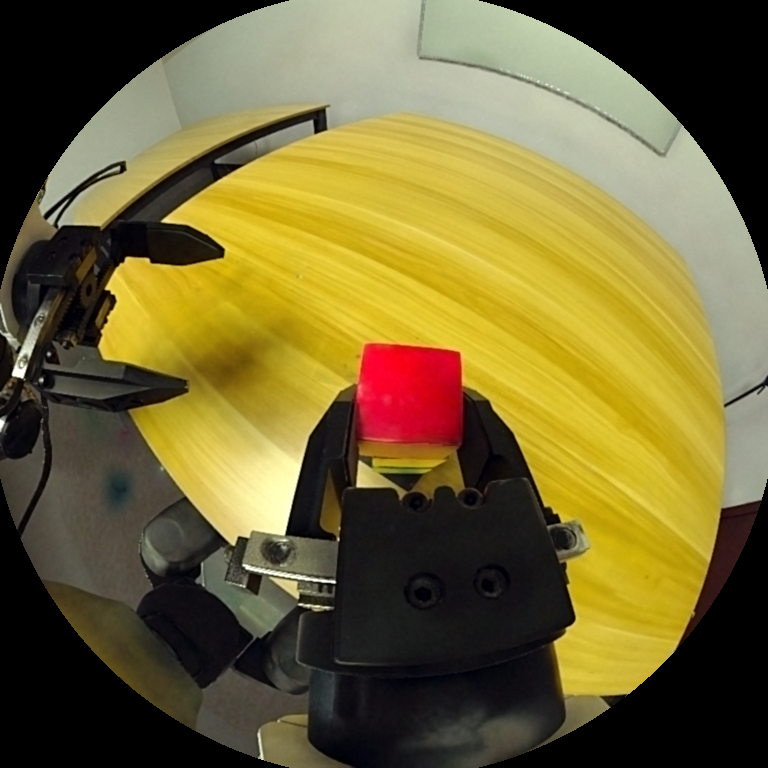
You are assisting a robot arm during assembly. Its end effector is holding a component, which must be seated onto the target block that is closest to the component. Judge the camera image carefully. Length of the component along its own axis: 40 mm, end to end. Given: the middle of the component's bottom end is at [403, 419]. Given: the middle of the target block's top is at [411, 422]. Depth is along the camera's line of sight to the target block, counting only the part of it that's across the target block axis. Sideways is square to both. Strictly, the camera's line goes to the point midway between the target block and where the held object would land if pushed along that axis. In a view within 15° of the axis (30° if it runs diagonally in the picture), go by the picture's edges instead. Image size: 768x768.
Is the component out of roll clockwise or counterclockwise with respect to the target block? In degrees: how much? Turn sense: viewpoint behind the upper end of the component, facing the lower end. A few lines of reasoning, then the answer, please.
Across its lower end, its midline runs from [363, 416] to [441, 423]
Matched to the target block, that would run from [363, 419] to [441, 420]
So it's rolled about 4° clockwise
So: clockwise, 4 degrees
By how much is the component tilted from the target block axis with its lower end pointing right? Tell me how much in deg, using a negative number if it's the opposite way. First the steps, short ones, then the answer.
Lower end at [403, 419]
30 mm back along its center line: [409, 400]
If it were straight, that would be at [410, 400]
The difference has a component of 0.9 px left
At about 2.52 px/mm, that's 0.9 / 2.52 = 0.4 mm
Its upper end leans asin(0.4 / 30) = 1° that way, so its lower end points right
So: +1
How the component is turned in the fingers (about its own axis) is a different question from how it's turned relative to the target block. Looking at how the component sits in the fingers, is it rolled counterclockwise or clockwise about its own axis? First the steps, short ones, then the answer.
Across its lower end, its midline runs from [363, 416] to [441, 423]
Square in the fingers, that would run from [363, 419] to [441, 419]
So it's rolled about 5° clockwise
So: clockwise
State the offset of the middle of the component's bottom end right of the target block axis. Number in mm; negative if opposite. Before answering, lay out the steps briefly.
Lower end at [403, 419], target block at [411, 422]
Gap along the axis ≈ 1.8 mm
Pushed straight on, it lands at [402, 420]
Its miss has a component of 9.0 px left
Scale that way ≈ 1.97 px/mm
Offset = 9.0 / 1.97 = 4.6 mm
So: -4.6
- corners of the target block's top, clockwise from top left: [374, 386], [446, 388], [450, 460], [372, 459]
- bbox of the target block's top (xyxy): [372, 386, 450, 460]
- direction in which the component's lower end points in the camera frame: [-0.02, 0.38, 0.92]
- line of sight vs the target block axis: 17 degrees
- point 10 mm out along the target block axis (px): [414, 417]
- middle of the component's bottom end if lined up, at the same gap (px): [412, 421]
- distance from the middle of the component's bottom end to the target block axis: 4.7 mm
